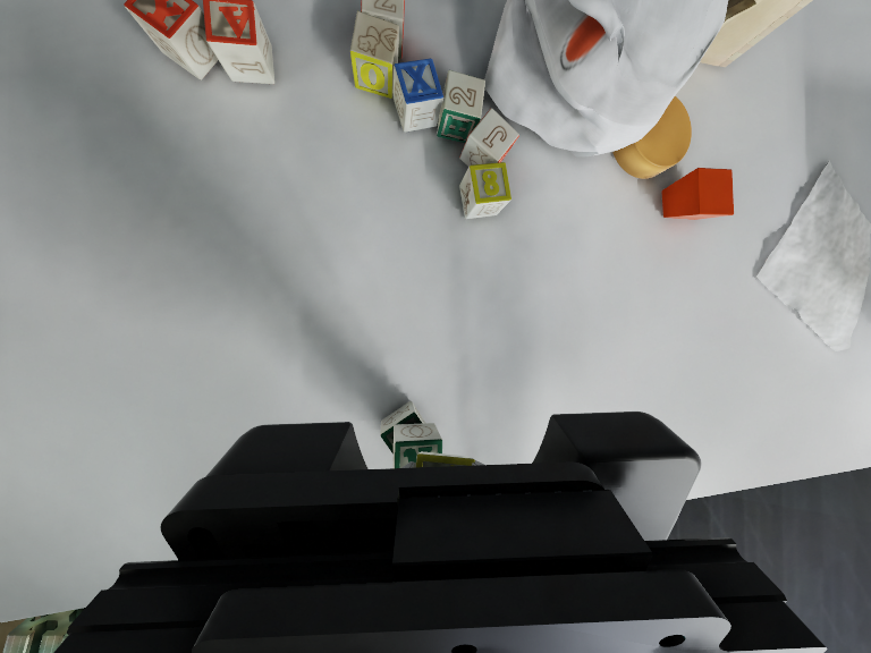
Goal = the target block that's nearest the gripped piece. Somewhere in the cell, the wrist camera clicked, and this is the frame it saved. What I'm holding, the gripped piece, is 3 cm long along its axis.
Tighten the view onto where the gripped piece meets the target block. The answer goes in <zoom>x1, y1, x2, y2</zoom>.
<zoom>350, 400, 500, 550</zoom>
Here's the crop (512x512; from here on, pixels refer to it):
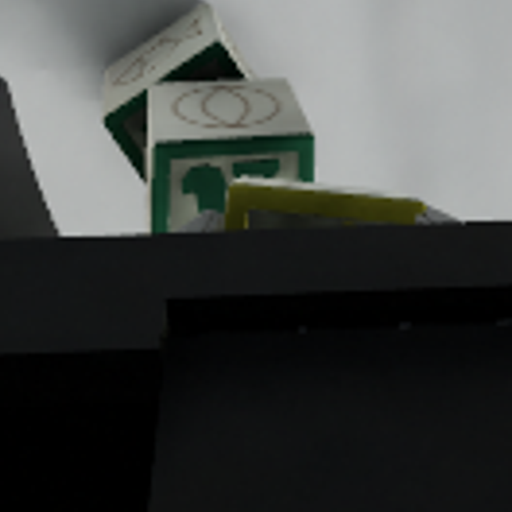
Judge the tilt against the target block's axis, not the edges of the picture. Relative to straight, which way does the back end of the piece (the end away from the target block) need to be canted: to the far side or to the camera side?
Far side
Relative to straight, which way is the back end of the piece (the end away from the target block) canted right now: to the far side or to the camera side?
Camera side
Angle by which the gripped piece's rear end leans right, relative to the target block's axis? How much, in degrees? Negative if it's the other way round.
-3
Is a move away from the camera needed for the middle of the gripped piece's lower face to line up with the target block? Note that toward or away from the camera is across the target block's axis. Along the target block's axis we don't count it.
no
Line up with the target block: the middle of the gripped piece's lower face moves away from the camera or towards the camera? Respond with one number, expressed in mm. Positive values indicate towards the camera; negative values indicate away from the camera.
8.5
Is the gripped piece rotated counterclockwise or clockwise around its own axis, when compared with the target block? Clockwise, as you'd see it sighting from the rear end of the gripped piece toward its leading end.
clockwise
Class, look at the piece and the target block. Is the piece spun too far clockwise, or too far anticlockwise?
clockwise
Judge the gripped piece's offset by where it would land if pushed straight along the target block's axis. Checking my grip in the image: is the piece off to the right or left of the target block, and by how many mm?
Right, 10.6 mm
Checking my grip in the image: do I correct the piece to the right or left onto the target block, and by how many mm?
Left, 10.6 mm
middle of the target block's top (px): [233, 220]
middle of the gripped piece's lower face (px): [314, 279]
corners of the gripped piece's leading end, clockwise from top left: [237, 175], [405, 191], [398, 392], [217, 373]
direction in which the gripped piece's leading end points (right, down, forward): [0.00, 0.40, 0.92]
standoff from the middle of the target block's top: 11.8 mm
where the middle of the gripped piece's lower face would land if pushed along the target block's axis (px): [301, 242]
